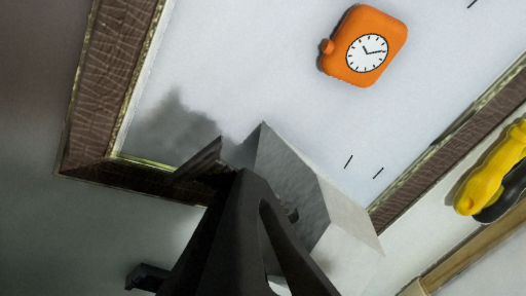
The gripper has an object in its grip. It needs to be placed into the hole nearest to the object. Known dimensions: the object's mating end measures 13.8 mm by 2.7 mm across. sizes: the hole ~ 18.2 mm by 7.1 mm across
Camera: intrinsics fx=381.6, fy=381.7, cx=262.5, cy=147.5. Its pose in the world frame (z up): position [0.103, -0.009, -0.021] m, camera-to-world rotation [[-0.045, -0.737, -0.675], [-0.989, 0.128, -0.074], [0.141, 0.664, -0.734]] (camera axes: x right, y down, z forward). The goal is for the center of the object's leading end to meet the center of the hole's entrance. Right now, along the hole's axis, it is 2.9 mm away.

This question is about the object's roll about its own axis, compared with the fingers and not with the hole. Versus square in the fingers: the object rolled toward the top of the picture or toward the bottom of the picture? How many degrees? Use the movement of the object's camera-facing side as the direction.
Up, 1 deg
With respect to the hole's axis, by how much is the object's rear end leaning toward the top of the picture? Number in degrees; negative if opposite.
-1
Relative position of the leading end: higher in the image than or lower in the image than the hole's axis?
Higher
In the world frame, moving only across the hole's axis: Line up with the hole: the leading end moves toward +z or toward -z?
+z
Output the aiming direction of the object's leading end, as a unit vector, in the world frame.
[-0.76, -0.65, -0.03]
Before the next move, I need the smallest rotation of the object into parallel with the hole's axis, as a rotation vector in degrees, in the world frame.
[-1, 1, 0]
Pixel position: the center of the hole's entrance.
(283, 223)
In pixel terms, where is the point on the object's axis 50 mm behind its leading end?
(200, 166)
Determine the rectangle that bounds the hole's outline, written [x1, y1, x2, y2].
[267, 207, 299, 238]
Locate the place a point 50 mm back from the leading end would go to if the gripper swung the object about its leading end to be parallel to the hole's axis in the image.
(201, 162)
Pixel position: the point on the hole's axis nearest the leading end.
(279, 220)
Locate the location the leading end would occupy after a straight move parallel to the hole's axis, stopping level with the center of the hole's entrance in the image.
(287, 214)
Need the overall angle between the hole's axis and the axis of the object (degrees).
2 deg
